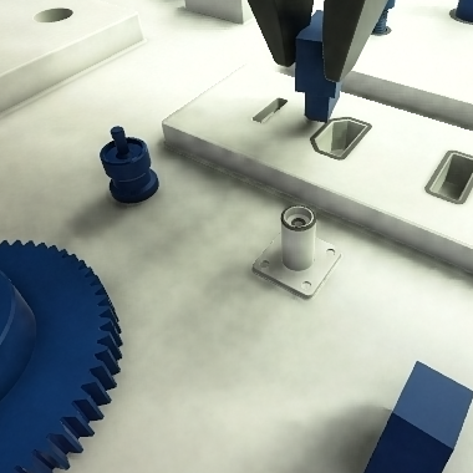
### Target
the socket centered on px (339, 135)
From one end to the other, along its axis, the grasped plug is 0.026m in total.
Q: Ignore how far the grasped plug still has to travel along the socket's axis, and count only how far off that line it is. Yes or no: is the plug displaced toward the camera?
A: No

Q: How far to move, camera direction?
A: 7.4 mm toward the camera.

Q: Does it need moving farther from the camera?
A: No.

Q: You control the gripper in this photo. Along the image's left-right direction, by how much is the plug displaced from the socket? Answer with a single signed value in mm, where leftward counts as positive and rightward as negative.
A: +6.2 mm

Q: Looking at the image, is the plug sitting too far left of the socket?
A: Yes

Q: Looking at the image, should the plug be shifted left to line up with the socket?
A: No
